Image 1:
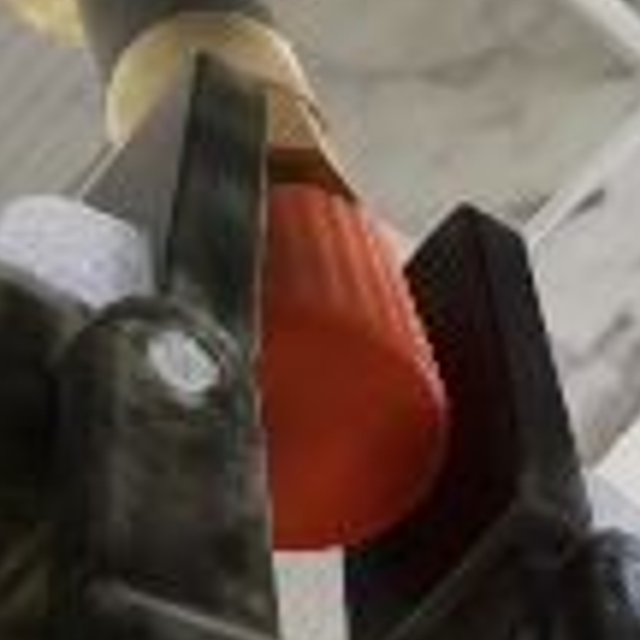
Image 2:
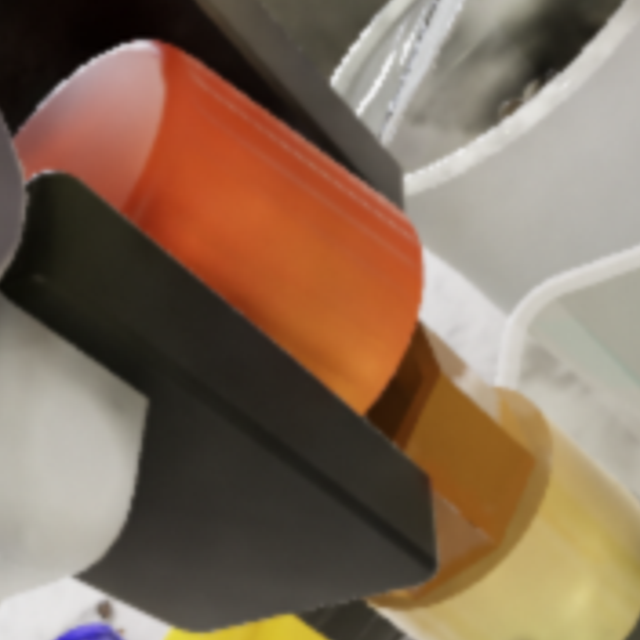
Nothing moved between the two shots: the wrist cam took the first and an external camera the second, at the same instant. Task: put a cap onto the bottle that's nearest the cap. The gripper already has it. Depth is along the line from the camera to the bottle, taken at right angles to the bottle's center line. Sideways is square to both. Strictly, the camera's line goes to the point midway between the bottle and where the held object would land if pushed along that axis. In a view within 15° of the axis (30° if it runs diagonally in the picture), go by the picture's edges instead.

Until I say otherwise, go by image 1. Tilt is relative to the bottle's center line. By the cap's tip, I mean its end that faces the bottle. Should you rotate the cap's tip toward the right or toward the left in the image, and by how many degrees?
Toward the left, 8°

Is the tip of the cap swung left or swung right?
It's swung right.

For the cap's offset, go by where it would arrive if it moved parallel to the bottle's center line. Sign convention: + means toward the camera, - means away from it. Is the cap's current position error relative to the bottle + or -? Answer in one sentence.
The error is -.

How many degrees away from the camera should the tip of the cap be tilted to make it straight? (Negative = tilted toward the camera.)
-6°
